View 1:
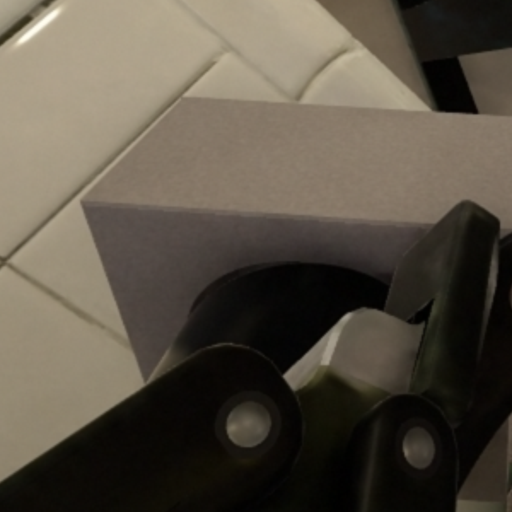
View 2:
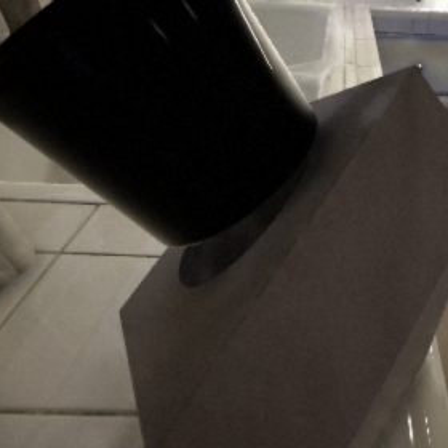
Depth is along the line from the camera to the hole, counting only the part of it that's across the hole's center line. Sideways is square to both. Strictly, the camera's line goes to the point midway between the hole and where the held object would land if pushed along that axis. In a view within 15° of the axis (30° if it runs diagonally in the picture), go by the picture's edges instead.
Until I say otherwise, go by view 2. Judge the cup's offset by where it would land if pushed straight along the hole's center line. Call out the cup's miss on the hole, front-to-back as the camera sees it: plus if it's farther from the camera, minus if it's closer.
-1 mm
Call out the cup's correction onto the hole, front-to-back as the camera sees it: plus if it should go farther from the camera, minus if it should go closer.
+1 mm
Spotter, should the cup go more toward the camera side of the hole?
No
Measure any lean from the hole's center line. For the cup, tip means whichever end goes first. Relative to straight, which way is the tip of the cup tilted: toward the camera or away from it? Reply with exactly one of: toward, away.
away
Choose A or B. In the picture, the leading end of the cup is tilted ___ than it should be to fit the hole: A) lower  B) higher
A
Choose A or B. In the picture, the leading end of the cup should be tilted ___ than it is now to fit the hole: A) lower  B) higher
B
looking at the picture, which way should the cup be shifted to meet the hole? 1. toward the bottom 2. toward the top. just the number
1
